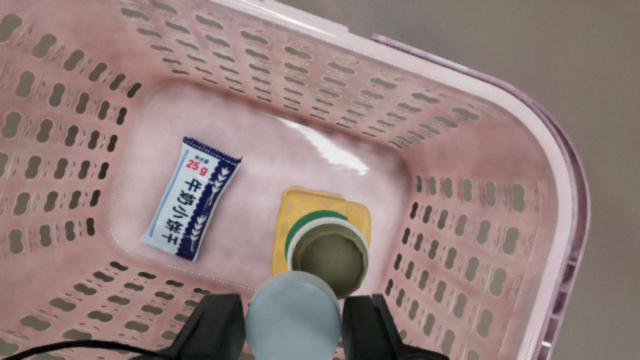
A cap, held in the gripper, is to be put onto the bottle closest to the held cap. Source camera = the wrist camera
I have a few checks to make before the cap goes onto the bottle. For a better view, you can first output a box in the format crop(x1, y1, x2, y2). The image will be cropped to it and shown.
crop(180, 90, 450, 360)
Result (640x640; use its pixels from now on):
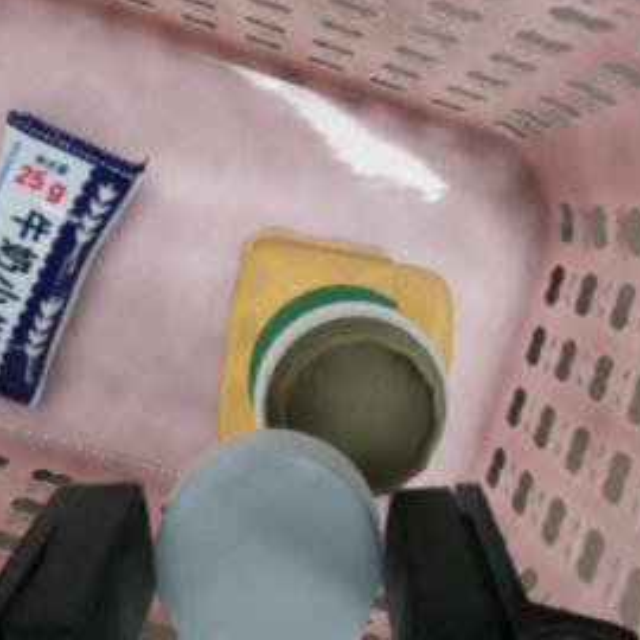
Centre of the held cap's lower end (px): [271, 538]
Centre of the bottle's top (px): [361, 416]
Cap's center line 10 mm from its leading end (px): [268, 558]
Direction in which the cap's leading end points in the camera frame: [-0.02, 0.01, 1.00]
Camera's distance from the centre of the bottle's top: 19.0 cm
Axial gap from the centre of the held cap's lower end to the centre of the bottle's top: 18.1 mm
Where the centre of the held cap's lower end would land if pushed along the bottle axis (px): [269, 504]

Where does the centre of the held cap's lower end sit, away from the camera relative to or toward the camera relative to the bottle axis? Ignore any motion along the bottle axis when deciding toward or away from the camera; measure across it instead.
Away

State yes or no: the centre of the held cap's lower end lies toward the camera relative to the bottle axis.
No

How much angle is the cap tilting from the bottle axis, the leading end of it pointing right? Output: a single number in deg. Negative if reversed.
+3
